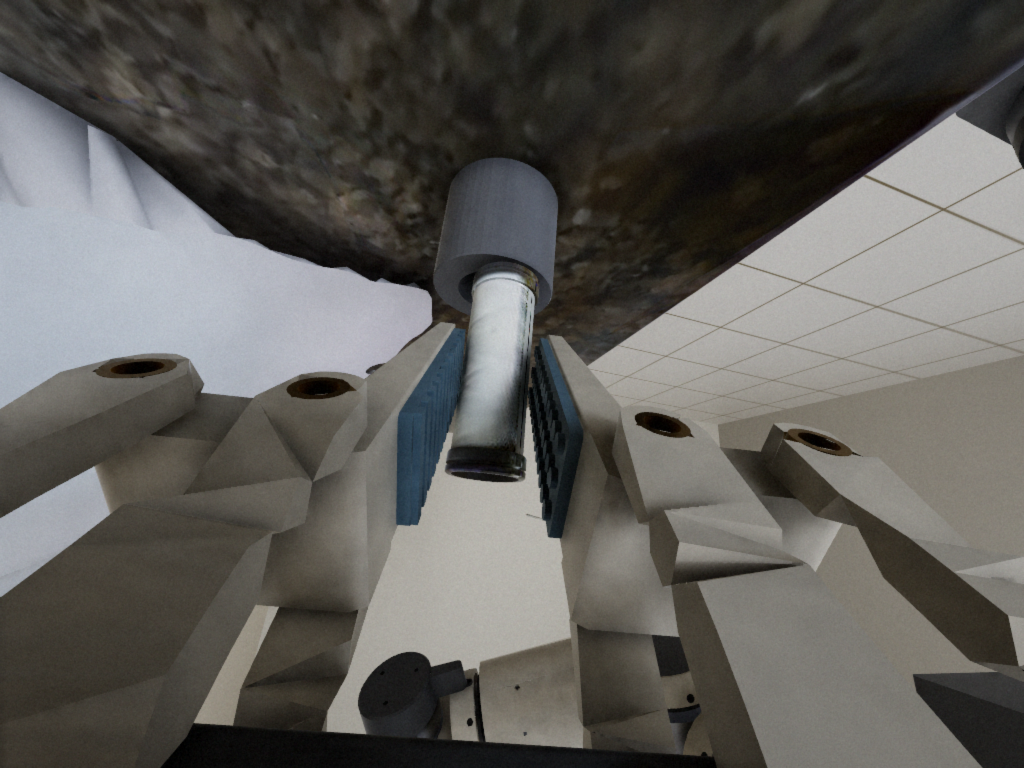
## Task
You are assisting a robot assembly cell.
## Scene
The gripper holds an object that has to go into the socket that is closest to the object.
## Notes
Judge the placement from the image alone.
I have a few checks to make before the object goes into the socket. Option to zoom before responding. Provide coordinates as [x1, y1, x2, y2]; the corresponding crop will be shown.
[360, 210, 710, 560]
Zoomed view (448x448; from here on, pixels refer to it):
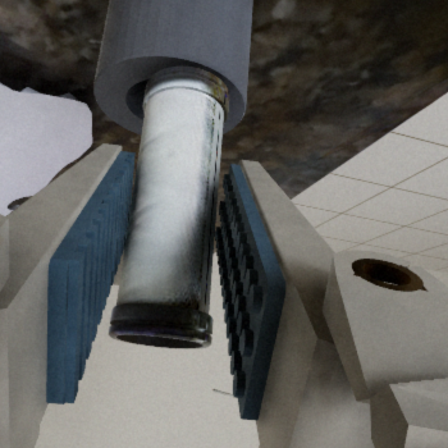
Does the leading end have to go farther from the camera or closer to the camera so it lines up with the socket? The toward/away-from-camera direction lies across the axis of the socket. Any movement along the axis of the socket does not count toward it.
Farther
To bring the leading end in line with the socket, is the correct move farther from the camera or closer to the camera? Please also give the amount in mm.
10.3 mm farther
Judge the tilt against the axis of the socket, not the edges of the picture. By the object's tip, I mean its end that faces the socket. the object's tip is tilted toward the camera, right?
no
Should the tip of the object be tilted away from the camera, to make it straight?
No
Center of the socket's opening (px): [169, 105]
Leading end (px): [187, 93]
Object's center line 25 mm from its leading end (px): [177, 186]
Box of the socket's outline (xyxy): [125, 78, 214, 128]
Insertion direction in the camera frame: [0.09, -0.94, 0.32]
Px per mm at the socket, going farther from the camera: 2.1
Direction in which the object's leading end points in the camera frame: [0.08, -0.93, 0.37]
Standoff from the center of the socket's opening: 2.4 mm
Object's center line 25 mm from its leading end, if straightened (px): [176, 189]
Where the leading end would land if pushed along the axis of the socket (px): [188, 84]
